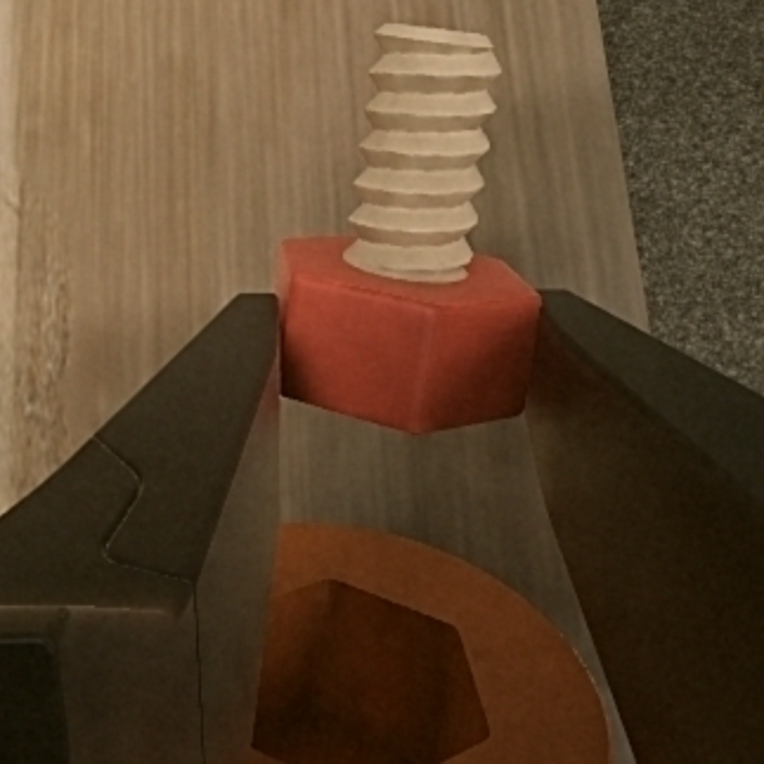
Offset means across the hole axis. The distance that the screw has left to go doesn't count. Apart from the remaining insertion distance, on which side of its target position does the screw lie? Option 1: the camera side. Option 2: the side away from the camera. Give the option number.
2
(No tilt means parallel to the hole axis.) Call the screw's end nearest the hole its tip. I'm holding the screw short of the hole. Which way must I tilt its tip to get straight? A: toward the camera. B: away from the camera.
B
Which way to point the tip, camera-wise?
Away from the camera.
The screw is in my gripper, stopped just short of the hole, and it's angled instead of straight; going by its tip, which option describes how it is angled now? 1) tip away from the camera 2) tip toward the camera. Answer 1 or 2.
2
